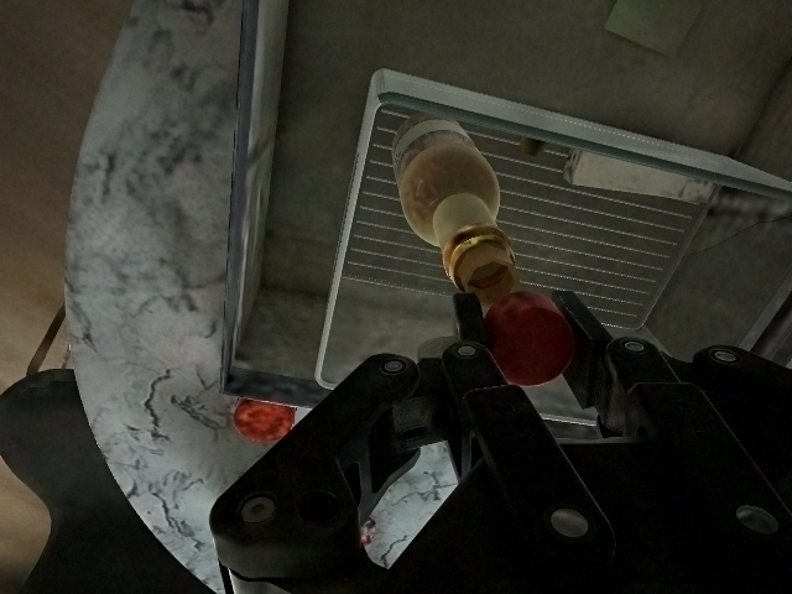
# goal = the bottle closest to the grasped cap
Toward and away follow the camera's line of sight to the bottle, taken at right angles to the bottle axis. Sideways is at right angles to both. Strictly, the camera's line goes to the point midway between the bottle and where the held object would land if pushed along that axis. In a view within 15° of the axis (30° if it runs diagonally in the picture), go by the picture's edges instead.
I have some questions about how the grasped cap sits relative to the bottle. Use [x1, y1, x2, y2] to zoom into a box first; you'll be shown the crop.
[430, 240, 580, 390]
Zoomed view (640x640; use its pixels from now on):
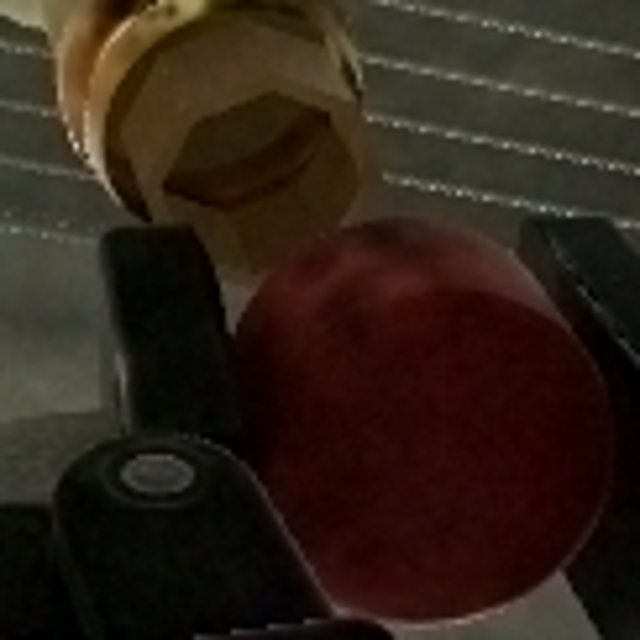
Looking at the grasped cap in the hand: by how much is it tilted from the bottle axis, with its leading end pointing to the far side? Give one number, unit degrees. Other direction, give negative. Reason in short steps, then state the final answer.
Leading end at [390, 378]
10 mm back along its center line: [426, 442]
If it were straight, that would be at [432, 462]
The difference has a component of 20.0 px to the near side
At about 11.63 px/mm, that's 20.0 / 11.63 = 1.7 mm
Its back end leans asin(1.7 / 10) = 10° that way, so its leading end points to the far side
=> 10
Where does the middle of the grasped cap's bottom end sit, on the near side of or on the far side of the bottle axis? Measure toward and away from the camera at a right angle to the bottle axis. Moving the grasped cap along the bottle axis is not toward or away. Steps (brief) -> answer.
Leading end at [390, 378], bottle at [261, 185]
Gap along the axis ≈ 24.1 mm
Pushed straight on, it lands at [307, 210]
Its miss has a component of 42.7 px to the far side
Scale that way ≈ 10.49 px/mm
Offset = 42.7 / 10.49 = 4.1 mm
=> Far side
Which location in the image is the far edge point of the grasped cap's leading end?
[456, 515]
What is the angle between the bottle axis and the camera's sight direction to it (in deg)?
32
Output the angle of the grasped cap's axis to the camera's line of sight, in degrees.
28
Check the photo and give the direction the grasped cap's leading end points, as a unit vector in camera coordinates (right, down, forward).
[0.00, -0.36, 0.93]
